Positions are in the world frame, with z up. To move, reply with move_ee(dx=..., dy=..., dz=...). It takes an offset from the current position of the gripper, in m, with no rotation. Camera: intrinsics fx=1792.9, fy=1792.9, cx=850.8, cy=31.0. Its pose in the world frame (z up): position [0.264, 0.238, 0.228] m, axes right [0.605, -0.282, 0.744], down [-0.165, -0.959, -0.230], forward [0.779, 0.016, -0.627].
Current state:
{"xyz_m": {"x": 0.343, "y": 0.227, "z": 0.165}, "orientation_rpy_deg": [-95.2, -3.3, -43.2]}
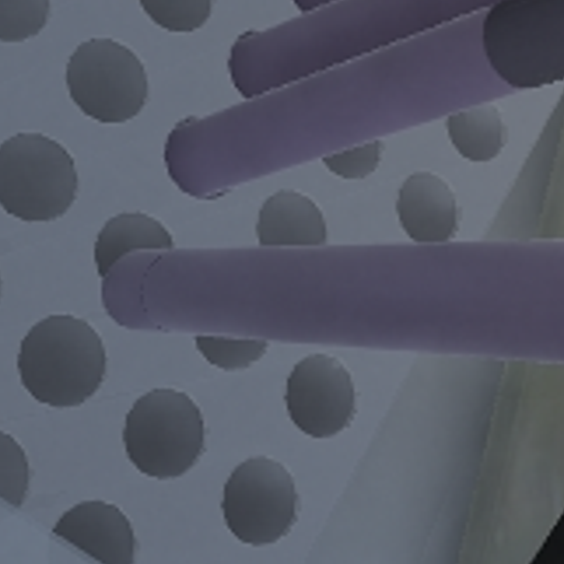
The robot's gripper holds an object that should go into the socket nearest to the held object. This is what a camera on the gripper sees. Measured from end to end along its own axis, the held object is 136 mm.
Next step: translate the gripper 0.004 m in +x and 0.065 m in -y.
move_ee(dx=0.004, dy=-0.065, dz=0.000)
